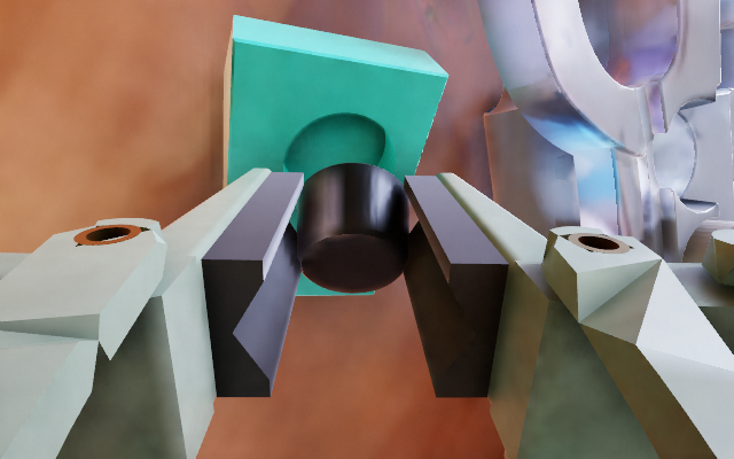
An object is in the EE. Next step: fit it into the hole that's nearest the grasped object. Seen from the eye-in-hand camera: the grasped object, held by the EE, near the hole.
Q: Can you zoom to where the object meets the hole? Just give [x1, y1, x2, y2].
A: [220, 20, 470, 270]
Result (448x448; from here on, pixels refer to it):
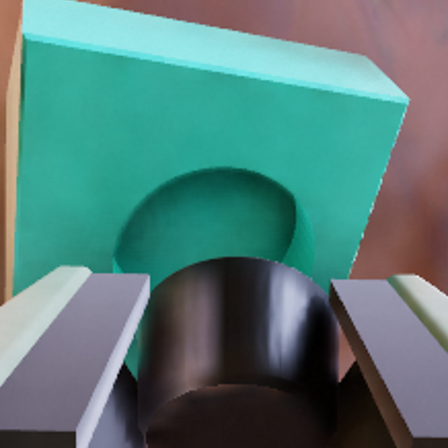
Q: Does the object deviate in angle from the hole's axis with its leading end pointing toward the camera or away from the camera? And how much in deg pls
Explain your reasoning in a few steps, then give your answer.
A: Leading end at [238, 331]
10 mm back along its center line: [238, 384]
If it were straight, that would be at [253, 375]
The difference has a component of 6.0 px away from the camera
At about 5.57 px/mm, that's 6.0 / 5.57 = 1.1 mm
Its back end leans asin(1.1 / 10) = 6° that way, so its leading end points toward the camera
So: toward, 6°
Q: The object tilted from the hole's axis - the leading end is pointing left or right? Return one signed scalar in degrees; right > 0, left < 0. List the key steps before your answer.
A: Leading end at [238, 331]
10 mm back along its center line: [238, 384]
If it were straight, that would be at [253, 375]
The difference has a component of 17.5 px left
At about 7.45 px/mm, that's 17.5 / 7.45 = 2.3 mm
Its back end leans asin(2.3 / 10) = 13° that way, so its leading end points right
So: 13
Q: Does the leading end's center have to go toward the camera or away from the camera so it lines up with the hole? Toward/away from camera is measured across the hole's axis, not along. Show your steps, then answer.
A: Leading end at [238, 331], hole at [216, 263]
Gap along the axis ≈ 15.6 mm
Pushed straight in, it lands at [219, 273]
Its miss has a component of 11.0 px away from the camera
Scale that way ≈ 5.37 px/mm
Offset = 11.0 / 5.37 = 2.0 mm
So: toward
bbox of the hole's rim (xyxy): [112, 167, 314, 345]
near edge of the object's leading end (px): [210, 256]
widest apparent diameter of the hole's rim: 205 px
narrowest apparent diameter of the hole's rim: 174 px
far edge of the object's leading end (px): [262, 393]
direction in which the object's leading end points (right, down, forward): [-0.02, -0.76, 0.65]
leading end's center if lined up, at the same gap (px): [235, 320]
